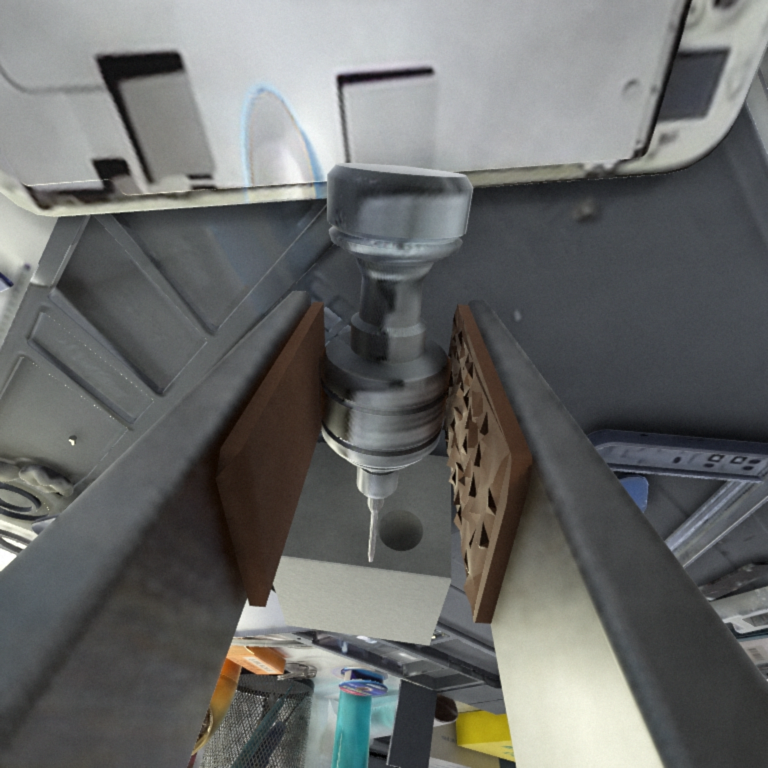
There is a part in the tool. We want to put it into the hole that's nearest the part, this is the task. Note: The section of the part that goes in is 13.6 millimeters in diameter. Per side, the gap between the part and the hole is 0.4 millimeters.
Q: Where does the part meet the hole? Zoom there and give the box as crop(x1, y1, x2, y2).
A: crop(210, 350, 550, 690)
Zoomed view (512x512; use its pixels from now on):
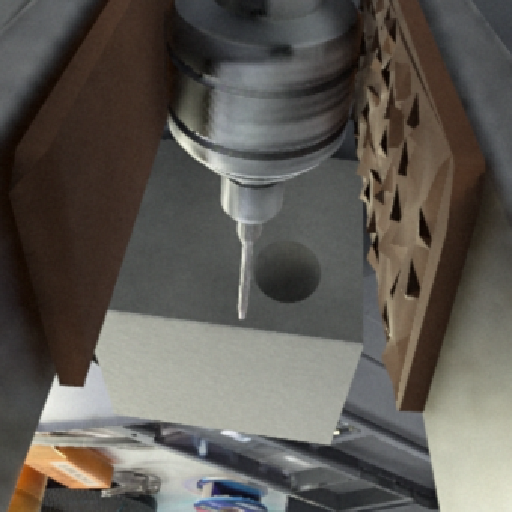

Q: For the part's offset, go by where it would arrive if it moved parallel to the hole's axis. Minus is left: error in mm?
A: -7.7 mm

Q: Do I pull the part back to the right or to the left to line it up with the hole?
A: right

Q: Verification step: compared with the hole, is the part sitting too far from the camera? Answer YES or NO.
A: NO

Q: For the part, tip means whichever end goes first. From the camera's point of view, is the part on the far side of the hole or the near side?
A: The near side

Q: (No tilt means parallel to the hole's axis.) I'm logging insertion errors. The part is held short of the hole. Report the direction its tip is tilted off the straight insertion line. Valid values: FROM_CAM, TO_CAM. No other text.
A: TO_CAM

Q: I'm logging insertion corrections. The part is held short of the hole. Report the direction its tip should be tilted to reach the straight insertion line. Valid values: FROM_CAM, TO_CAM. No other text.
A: FROM_CAM

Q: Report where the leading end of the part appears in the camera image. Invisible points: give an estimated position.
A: x=242, y=317

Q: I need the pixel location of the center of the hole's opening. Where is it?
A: x=287, y=270

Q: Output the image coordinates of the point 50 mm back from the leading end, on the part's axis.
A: x=261, y=76

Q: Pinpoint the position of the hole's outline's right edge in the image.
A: x=321, y=274

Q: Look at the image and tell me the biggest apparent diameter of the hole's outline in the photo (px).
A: 68 px

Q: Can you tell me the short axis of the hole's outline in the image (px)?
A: 62 px

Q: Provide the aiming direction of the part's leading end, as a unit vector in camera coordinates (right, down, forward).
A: [-0.07, 0.86, 0.50]

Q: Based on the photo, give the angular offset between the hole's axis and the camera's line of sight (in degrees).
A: 29°

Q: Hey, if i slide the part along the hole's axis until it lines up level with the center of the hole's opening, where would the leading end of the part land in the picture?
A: x=240, y=354
